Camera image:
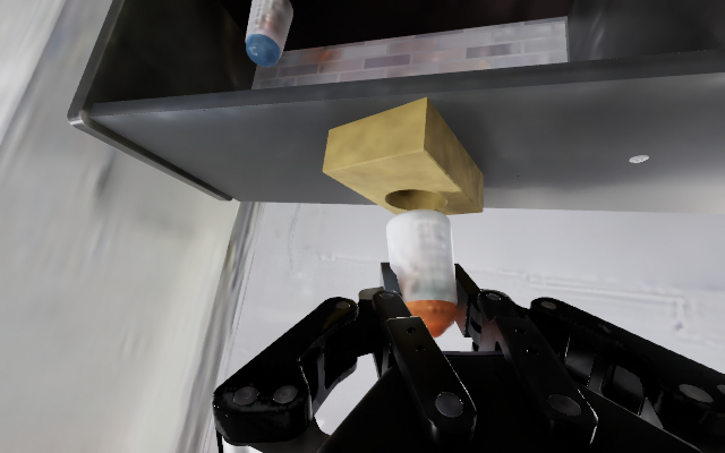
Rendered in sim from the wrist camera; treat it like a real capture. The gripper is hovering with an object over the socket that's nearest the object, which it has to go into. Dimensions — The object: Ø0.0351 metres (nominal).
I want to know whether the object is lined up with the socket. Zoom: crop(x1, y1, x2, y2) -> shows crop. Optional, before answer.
crop(350, 130, 570, 350)
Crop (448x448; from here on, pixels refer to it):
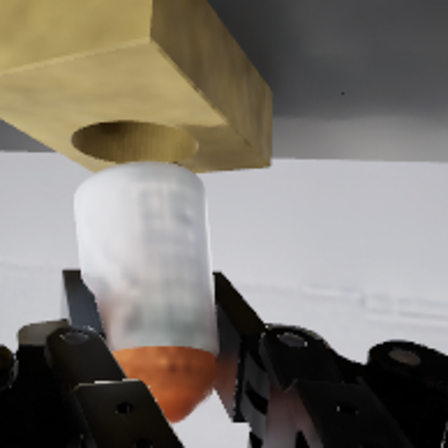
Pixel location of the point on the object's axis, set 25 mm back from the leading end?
(145, 276)
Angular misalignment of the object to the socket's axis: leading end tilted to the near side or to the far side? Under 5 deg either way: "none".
Far side
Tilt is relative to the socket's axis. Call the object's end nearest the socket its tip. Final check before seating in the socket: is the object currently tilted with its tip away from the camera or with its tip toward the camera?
It is tilted with its tip 12° away from the camera.
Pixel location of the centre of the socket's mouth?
(133, 144)
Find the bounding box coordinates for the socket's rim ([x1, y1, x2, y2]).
[70, 120, 198, 165]
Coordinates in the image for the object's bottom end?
(137, 190)
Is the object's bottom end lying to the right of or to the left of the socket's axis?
Right
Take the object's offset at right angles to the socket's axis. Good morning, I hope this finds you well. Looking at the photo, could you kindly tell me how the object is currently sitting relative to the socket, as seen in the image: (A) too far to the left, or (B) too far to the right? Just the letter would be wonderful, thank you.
B
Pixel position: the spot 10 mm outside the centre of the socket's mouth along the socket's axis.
(130, 177)
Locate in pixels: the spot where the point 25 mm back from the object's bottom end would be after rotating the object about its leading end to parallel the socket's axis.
(131, 281)
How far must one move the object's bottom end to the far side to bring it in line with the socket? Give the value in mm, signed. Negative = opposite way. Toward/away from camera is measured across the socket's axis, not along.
+7
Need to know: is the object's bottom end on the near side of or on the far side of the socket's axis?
Near side
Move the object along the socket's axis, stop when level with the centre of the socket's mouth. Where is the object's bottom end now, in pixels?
(141, 137)
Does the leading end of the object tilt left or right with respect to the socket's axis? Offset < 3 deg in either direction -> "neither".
Left
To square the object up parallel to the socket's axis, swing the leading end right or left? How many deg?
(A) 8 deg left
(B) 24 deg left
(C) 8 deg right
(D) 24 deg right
C
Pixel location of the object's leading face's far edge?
(137, 217)
